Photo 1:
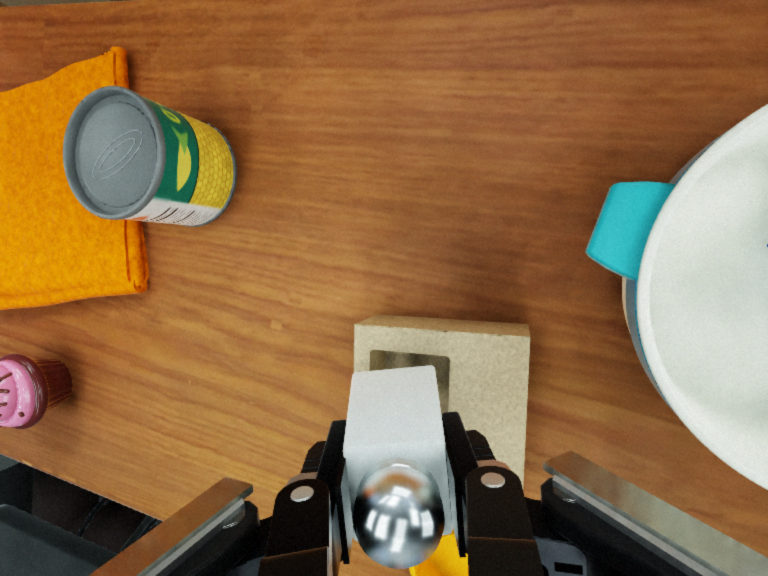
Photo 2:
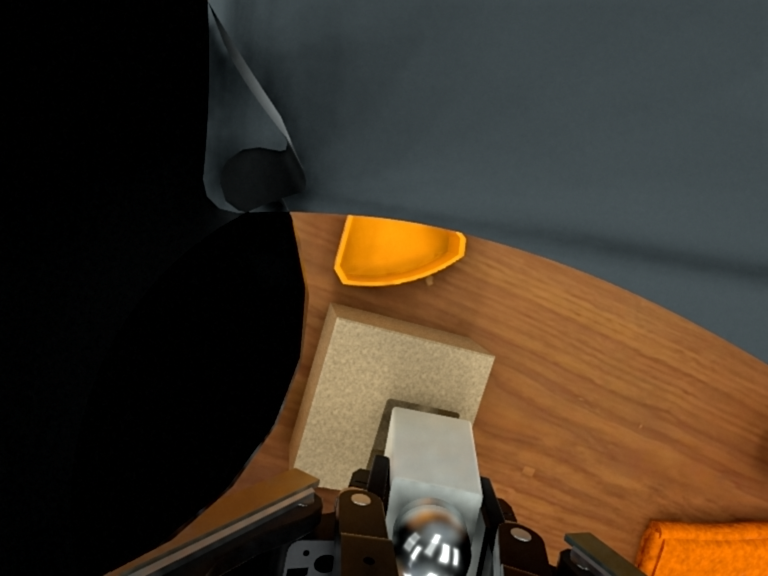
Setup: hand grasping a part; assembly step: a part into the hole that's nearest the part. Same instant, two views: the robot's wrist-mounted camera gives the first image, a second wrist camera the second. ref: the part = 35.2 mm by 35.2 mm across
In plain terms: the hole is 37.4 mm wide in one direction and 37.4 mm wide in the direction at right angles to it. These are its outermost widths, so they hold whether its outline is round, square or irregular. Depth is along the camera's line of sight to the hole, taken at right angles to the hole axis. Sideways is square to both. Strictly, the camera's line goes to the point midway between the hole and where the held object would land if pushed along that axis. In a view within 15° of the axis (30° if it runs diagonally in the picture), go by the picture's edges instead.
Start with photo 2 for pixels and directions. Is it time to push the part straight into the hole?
No. Tilt the part's rear end 10.5° to the right and 12.7° further from the camera, pivoting on its leading end. Turn it 6.6° clockwise, as seen from its rear end. Shift the part 2.9 mm to the left and 0.9 mm further from the camera. Then slide it straight in.
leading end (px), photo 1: x=397, y=407
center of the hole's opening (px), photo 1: x=407, y=393
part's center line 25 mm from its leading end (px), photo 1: x=397, y=434
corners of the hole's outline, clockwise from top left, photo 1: x=369, y=349, x=450, y=356, x=447, y=438, x=368, y=426
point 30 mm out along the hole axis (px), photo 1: x=388, y=417
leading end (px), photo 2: x=425, y=450
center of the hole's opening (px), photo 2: x=413, y=442
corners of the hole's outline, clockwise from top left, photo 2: x=387, y=397, x=460, y=413, x=437, y=484, x=364, y=471
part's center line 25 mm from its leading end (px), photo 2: x=426, y=476
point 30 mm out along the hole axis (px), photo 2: x=432, y=477
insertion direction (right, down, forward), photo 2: [-0.20, -0.16, 0.97]
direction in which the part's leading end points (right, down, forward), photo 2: [0.07, -0.06, 1.00]
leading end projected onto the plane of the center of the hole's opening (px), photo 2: x=417, y=437
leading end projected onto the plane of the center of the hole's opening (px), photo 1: x=404, y=398
